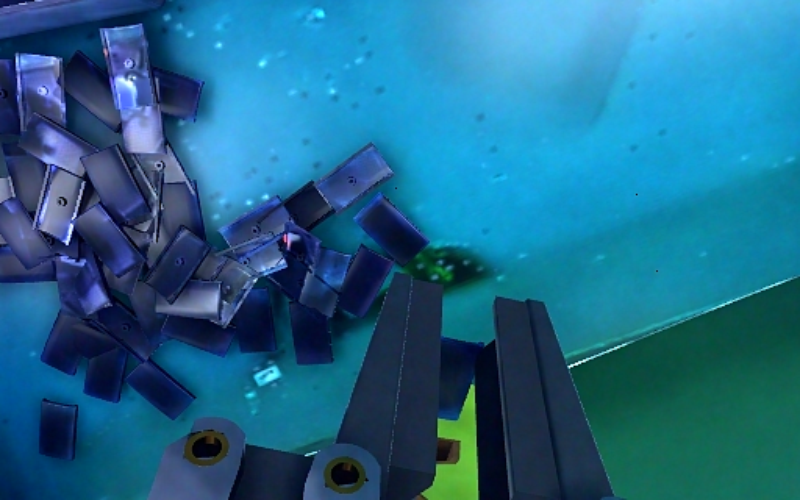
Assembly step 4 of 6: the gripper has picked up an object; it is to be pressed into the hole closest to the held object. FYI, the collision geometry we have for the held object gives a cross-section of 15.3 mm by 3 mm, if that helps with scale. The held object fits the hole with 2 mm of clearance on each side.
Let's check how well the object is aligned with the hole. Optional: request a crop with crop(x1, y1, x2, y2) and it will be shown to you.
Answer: crop(340, 320, 520, 500)
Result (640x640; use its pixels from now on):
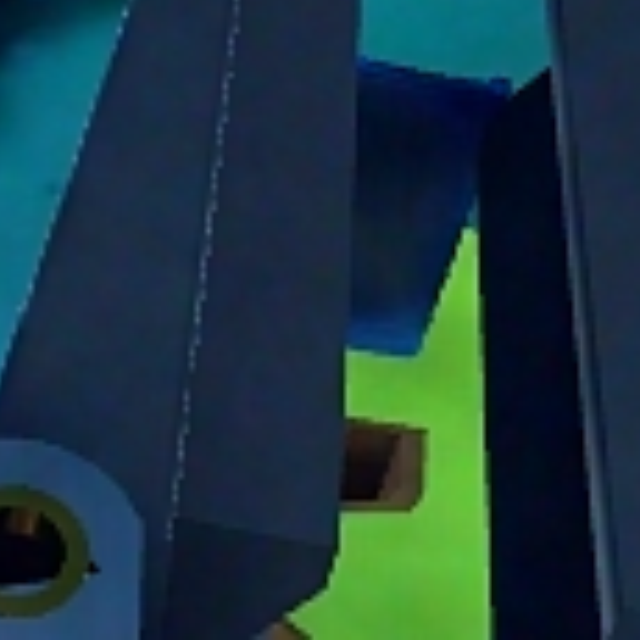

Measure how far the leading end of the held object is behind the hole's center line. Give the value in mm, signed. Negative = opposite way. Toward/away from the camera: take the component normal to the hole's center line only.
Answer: 4.2

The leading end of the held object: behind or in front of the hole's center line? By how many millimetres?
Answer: Behind, 4.2 mm

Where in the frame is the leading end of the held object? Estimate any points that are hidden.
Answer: [322, 335]

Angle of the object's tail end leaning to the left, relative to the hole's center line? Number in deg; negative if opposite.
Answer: -1.2

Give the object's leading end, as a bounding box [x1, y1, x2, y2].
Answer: [228, 306, 417, 362]

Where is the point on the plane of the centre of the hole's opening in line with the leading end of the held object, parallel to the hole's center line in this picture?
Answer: [301, 411]

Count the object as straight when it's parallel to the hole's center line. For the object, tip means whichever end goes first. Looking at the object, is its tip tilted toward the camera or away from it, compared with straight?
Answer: toward

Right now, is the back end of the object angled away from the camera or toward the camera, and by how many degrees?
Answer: Away from the camera, 12.7 degrees

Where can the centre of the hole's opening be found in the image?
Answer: [282, 454]

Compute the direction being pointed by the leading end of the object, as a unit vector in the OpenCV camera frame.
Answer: [-0.19, 0.84, 0.51]

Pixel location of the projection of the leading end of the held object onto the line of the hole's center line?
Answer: [303, 379]

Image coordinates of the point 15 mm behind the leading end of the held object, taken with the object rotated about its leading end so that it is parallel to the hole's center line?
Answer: [352, 228]

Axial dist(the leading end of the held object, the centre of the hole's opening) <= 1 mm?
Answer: No

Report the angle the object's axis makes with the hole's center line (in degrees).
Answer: 12.7°
